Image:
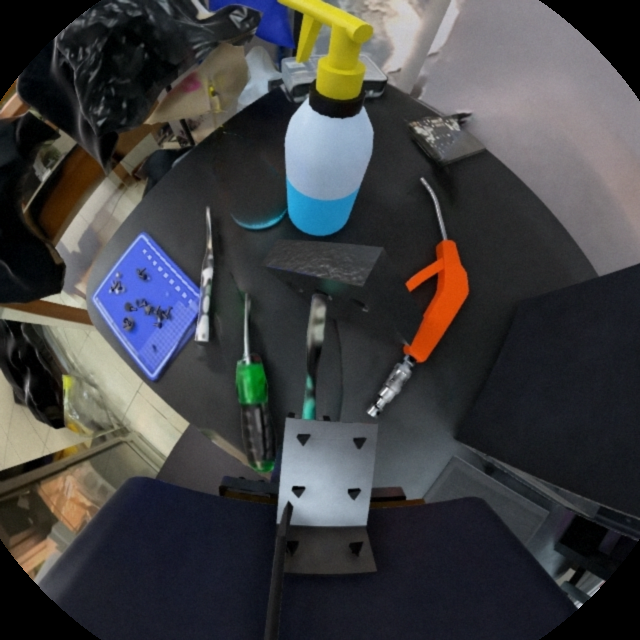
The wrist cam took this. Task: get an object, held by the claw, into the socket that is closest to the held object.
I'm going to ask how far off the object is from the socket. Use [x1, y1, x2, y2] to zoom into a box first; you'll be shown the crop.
[260, 260, 360, 360]
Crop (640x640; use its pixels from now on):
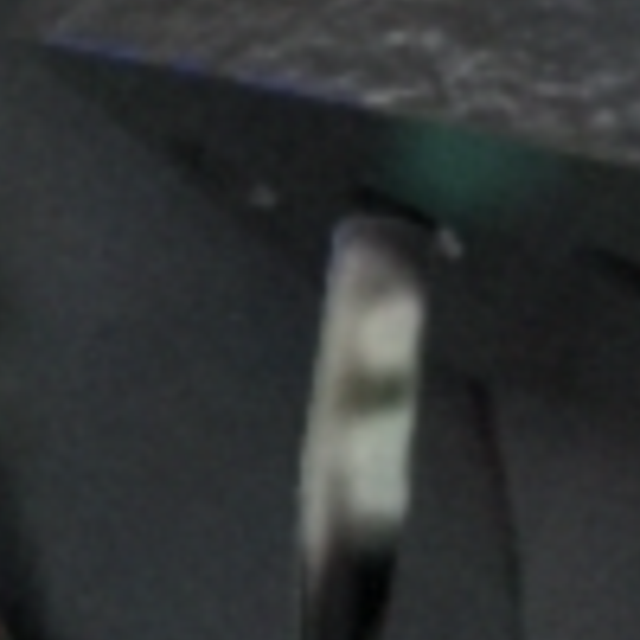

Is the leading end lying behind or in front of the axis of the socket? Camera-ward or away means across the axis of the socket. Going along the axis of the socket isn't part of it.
in front

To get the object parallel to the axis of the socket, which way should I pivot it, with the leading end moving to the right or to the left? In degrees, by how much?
22° right
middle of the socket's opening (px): (403, 222)
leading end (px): (386, 229)
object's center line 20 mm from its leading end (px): (362, 403)
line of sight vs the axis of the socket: 76°
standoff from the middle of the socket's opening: 4.2 mm
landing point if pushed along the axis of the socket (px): (404, 198)
